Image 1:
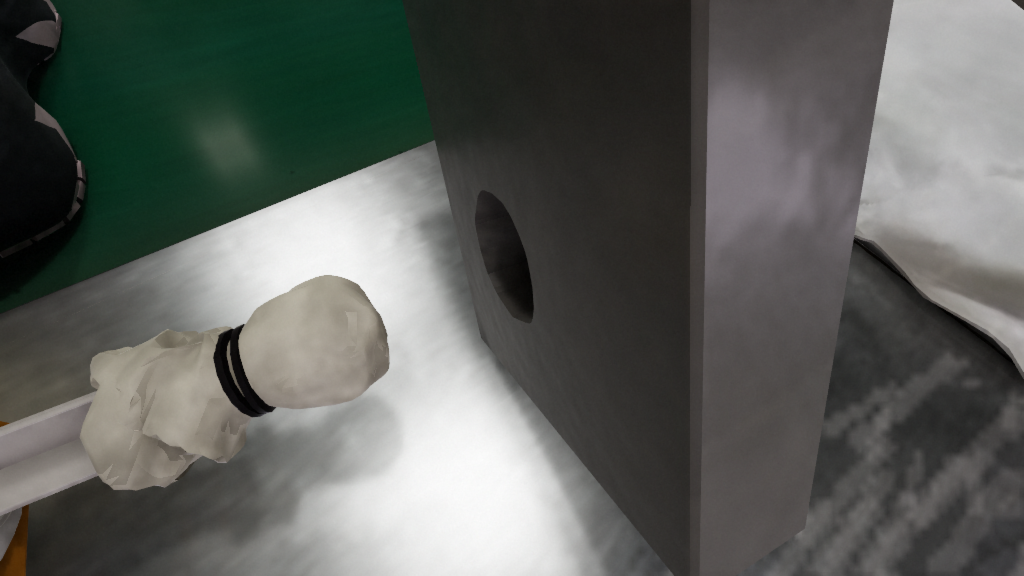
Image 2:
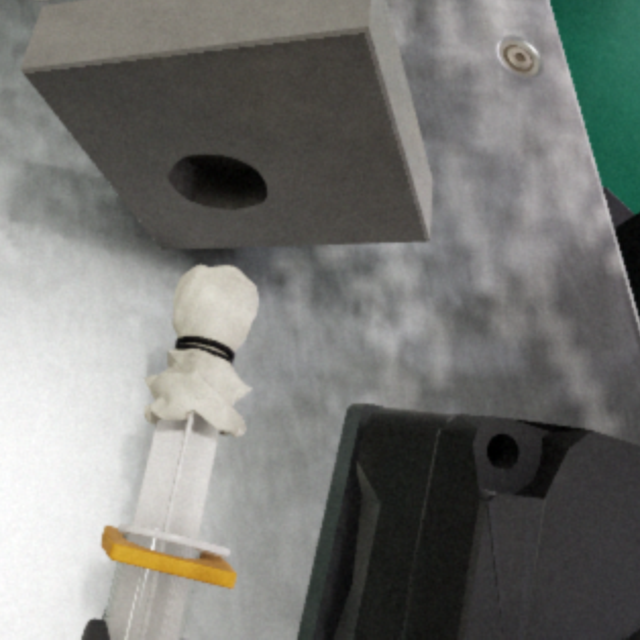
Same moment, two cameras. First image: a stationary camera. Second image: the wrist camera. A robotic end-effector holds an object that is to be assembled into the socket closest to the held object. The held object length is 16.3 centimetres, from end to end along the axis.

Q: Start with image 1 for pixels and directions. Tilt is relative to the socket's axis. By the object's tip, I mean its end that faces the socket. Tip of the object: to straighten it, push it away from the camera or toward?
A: Away

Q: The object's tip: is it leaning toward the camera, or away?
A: toward

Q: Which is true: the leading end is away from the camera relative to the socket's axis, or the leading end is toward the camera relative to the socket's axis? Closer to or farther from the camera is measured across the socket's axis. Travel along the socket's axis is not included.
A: toward

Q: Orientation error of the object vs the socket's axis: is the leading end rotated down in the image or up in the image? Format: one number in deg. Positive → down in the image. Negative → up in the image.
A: -3

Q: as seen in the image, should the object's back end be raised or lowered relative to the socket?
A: it should be raised.

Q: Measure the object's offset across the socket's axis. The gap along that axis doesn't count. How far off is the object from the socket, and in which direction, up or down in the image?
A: 3.7 mm down

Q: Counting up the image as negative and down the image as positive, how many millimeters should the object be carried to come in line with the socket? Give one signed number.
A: -3.7 mm
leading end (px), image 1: [382, 322]
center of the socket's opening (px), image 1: [502, 259]
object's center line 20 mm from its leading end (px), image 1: [253, 372]
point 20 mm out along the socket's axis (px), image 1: [394, 294]
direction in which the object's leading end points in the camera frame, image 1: [0.91, -0.37, 0.19]
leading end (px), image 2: [224, 270]
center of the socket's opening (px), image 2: [218, 183]
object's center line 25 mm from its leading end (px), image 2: [201, 375]
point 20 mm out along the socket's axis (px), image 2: [205, 254]
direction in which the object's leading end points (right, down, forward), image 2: [0.21, -0.89, 0.40]
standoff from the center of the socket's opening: 23.4 mm
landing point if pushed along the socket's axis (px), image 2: [239, 186]
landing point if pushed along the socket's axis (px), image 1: [514, 276]
